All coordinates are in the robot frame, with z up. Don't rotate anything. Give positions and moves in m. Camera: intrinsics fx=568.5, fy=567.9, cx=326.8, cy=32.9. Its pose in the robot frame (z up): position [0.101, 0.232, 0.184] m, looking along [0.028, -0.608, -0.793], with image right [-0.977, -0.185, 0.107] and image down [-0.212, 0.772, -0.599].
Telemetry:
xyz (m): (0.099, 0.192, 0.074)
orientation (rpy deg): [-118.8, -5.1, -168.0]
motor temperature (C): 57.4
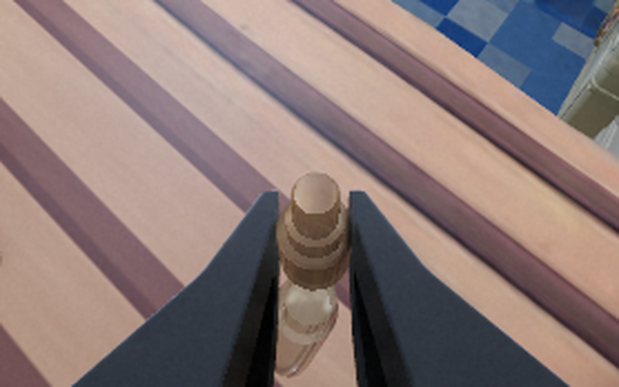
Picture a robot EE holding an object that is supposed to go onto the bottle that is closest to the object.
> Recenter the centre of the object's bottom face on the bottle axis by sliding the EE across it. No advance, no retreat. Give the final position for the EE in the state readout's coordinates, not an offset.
(0.098, 0.199, 0.074)

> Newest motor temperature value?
57.4 C

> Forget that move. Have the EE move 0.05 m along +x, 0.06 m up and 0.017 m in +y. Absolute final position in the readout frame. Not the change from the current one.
(0.149, 0.209, 0.134)
